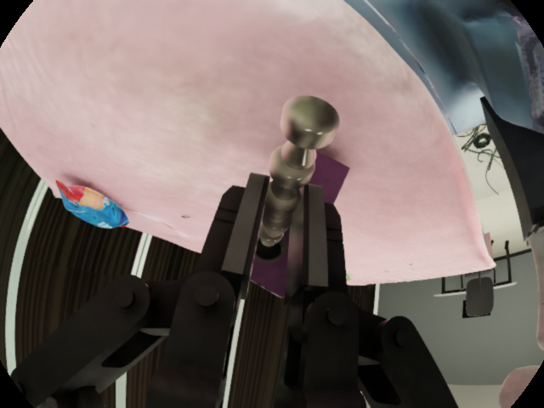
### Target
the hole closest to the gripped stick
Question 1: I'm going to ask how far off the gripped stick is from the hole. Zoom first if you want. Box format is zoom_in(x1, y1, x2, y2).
zoom_in(210, 200, 310, 300)
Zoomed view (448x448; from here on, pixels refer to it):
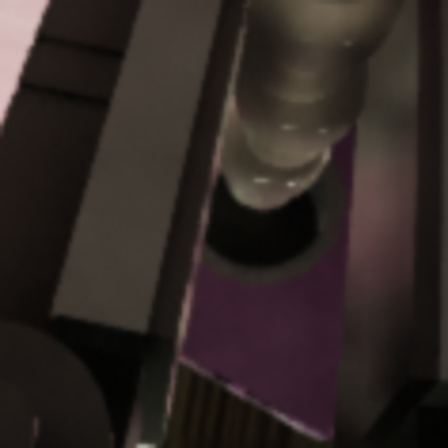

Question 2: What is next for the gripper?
Tilt the gripped stick's tail end 4° to the left and 3° toward the bottom of the picture, pivoting on its leading end. Then push it straight in.

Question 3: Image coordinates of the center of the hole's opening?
[258, 199]

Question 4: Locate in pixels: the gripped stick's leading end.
[261, 177]

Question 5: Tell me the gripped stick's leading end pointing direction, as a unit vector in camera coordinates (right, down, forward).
[-0.11, 0.44, 0.89]

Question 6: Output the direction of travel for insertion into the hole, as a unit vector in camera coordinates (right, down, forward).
[-0.05, 0.40, 0.91]

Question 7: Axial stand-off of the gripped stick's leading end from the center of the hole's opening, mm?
Hard to tell when looking along the axis: about 0 to 13 mm. A side view would help.

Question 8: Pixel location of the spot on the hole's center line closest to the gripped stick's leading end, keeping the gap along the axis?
[261, 179]

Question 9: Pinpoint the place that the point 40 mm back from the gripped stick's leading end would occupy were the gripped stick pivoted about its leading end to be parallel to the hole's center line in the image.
[276, 50]
